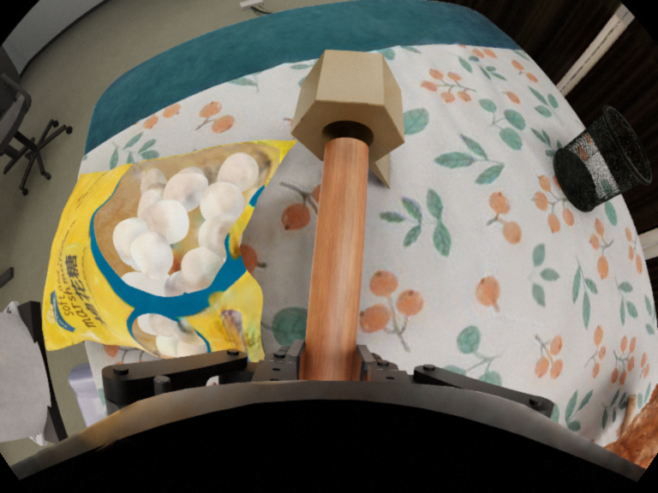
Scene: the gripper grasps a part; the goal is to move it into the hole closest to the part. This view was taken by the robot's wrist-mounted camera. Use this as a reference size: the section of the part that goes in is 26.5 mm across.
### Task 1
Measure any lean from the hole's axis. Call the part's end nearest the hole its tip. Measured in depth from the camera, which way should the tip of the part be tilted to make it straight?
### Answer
Away from the camera

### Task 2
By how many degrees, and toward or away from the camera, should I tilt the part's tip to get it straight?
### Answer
6 degrees, away from the camera.

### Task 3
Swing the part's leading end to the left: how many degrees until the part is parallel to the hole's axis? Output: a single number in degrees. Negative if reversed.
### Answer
-1

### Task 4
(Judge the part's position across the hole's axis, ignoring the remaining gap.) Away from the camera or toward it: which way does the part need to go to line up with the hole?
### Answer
toward

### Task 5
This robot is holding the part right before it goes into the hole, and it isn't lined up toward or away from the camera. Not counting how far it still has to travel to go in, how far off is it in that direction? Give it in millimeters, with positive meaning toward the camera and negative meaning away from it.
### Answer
-5.4 mm

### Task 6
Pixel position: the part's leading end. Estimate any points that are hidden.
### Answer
(347, 148)

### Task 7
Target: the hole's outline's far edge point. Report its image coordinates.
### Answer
(346, 151)

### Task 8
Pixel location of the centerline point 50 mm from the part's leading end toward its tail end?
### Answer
(341, 228)

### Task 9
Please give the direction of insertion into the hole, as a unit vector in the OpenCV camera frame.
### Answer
[0.09, -0.97, 0.24]

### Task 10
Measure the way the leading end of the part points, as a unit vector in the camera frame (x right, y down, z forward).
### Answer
[0.08, -0.99, 0.13]

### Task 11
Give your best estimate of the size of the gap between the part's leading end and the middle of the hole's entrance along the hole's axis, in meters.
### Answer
0.0043 m

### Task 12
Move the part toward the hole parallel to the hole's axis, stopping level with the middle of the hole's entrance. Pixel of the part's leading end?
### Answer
(347, 142)

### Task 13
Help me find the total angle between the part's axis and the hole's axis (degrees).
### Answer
6°
